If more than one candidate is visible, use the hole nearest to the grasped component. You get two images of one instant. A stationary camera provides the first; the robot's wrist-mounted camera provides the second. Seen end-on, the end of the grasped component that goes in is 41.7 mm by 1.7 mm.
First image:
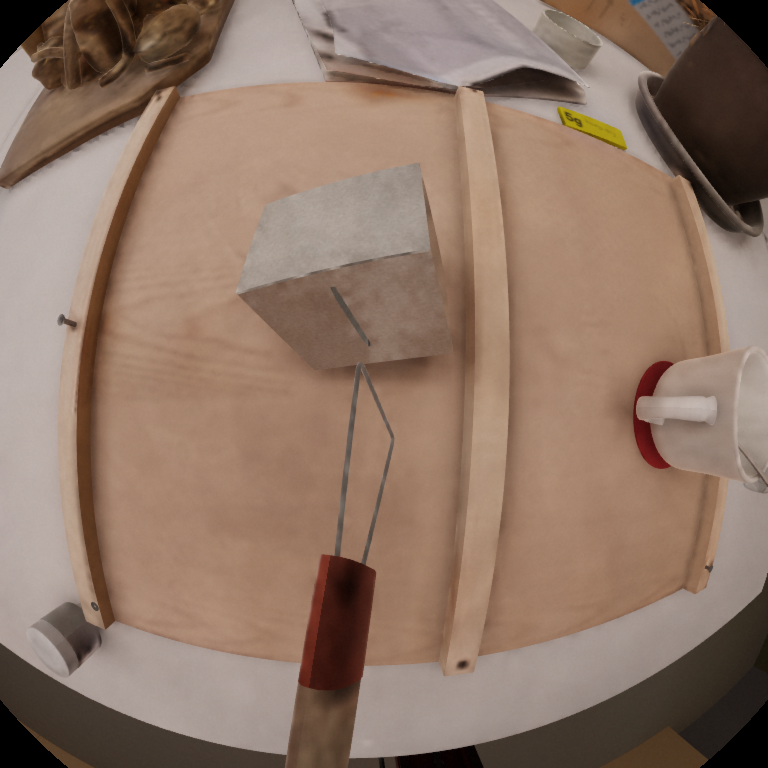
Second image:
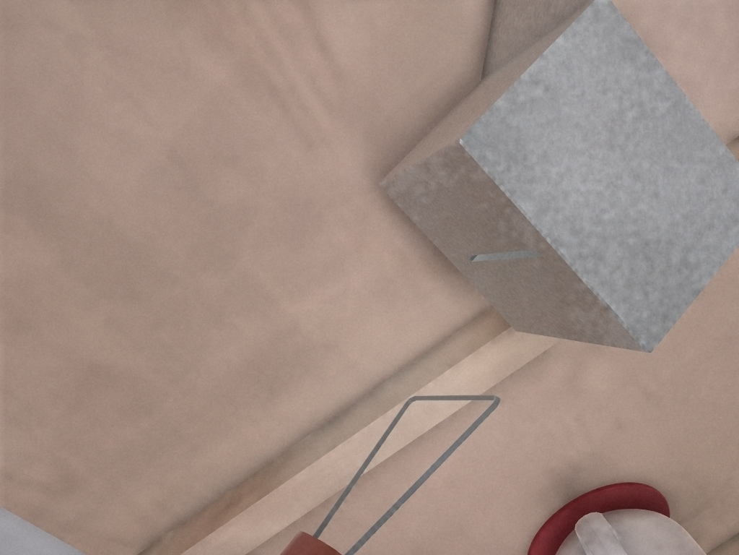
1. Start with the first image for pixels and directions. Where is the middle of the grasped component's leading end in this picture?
x=379, y=403
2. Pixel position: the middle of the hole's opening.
x=352, y=320
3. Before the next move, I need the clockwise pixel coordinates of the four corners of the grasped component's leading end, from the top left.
x=358, y=359, x=363, y=359, x=395, y=435, x=391, y=435
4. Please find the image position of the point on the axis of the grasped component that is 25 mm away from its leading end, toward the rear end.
x=366, y=479
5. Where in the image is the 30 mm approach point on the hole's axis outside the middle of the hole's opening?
x=349, y=392
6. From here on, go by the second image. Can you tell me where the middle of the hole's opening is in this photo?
x=499, y=256
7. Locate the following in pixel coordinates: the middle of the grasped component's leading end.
x=453, y=395
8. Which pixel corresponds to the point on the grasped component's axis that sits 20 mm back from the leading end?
x=406, y=455
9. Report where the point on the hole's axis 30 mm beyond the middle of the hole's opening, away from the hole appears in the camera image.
x=427, y=335
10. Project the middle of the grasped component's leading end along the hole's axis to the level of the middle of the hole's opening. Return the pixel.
x=545, y=290
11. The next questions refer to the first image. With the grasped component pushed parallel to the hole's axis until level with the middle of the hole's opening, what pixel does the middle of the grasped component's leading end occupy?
x=380, y=302
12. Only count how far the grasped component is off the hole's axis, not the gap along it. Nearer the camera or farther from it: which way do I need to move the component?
Farther from it.
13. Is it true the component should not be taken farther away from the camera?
No
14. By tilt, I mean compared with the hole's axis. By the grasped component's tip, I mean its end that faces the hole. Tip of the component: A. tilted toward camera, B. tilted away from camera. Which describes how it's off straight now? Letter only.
B
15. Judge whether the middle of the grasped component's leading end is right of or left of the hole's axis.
Right
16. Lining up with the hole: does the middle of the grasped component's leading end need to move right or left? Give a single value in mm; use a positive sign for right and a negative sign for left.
-9.9
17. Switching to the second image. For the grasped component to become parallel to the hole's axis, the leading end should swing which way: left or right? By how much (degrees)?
2° right
